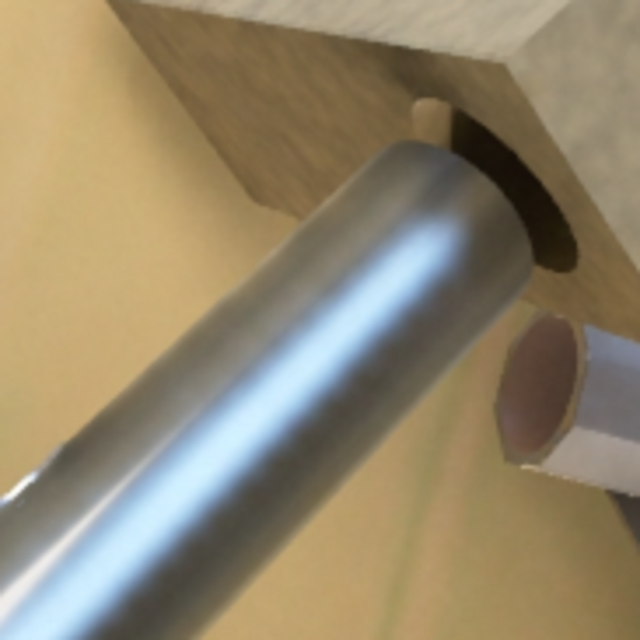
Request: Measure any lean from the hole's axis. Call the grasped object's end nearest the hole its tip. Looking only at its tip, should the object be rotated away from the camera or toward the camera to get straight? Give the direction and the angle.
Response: Toward the camera, 18.6°
